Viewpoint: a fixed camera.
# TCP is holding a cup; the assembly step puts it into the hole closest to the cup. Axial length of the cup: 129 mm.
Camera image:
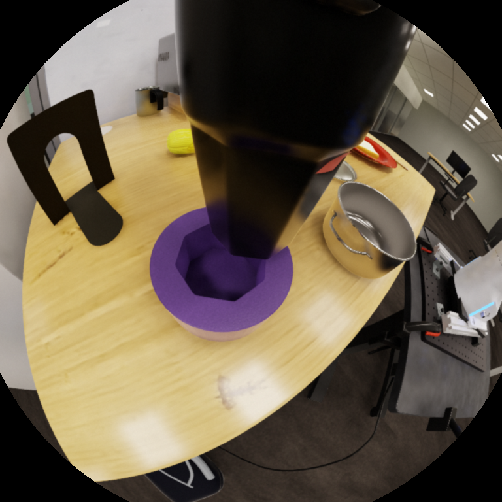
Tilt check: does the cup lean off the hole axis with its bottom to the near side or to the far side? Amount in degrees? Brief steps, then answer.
Bottom at (252, 224)
50 mm back along its center line: (265, 157)
If it were straight, that would be at (270, 155)
The difference has a component of 2.3 px to the near side
At about 0.94 px/mm, that's 2.3 / 0.94 = 2.4 mm
Its tail end leans asin(2.4 / 50) = 3° that way, so its bottom points to the far side
=> far side, 3 degrees
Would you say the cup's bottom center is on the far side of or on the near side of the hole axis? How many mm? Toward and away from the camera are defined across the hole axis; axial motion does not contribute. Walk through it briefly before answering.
Bottom at (252, 224), hole at (222, 256)
Gap along the axis ≈ 19.9 mm
Pushed straight in, it lands at (248, 242)
Its miss has a component of 18.1 px to the far side
Scale that way ≈ 1.18 px/mm
Offset = 18.1 / 1.18 = 15.3 mm
=> far side, 15.3 mm
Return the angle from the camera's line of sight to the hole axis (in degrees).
32 degrees
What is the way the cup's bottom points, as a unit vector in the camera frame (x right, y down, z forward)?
[-0.11, 0.52, 0.85]
